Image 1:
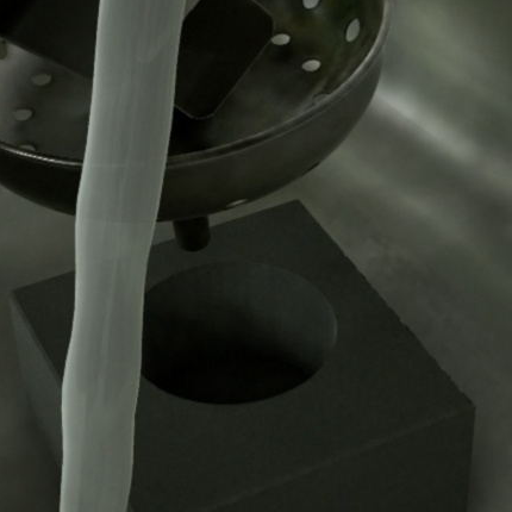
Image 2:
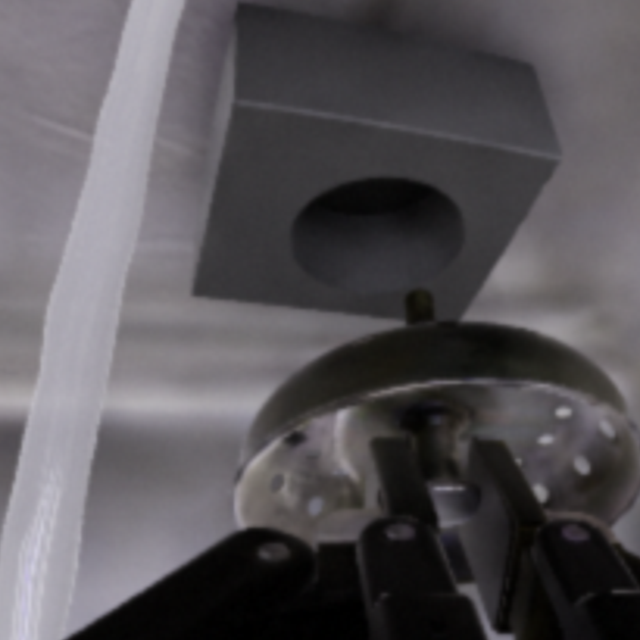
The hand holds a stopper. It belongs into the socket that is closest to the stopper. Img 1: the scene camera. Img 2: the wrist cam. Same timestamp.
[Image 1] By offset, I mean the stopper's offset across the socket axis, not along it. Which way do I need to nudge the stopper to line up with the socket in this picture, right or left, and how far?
Right, 5.9 mm
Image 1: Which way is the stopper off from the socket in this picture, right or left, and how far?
Left, 5.9 mm
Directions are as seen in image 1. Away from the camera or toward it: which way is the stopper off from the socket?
away
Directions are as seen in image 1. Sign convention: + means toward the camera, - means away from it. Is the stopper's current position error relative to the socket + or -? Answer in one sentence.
The error is -.
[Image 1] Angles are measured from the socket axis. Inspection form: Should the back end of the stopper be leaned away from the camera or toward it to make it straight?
The back end should be leaned 4° away from the camera.
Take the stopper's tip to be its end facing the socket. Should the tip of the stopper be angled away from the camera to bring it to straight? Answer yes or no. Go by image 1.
no
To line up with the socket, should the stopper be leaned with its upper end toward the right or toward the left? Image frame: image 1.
Its upper end should be leaned toward the right.
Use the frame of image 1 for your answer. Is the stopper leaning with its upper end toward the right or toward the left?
Its upper end is leaning toward the left.
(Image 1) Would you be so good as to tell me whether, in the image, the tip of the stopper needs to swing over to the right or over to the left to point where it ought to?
It needs to swing 4° over to the left.
